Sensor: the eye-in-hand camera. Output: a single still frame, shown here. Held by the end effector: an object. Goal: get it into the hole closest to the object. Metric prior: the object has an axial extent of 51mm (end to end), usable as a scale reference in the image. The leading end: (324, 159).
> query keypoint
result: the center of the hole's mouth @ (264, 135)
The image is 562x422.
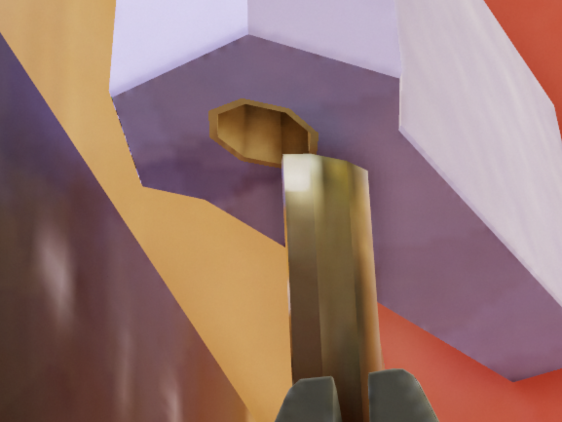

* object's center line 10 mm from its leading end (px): (331, 272)
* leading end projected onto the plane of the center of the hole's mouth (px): (322, 132)
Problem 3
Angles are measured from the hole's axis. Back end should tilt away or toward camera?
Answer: toward
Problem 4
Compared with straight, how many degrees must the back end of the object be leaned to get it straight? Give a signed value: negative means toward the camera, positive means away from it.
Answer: -18°
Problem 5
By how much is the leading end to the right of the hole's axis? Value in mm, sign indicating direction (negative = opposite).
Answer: 5.2
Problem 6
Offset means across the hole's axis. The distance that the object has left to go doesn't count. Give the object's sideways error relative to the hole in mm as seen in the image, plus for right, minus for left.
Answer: +5.2 mm
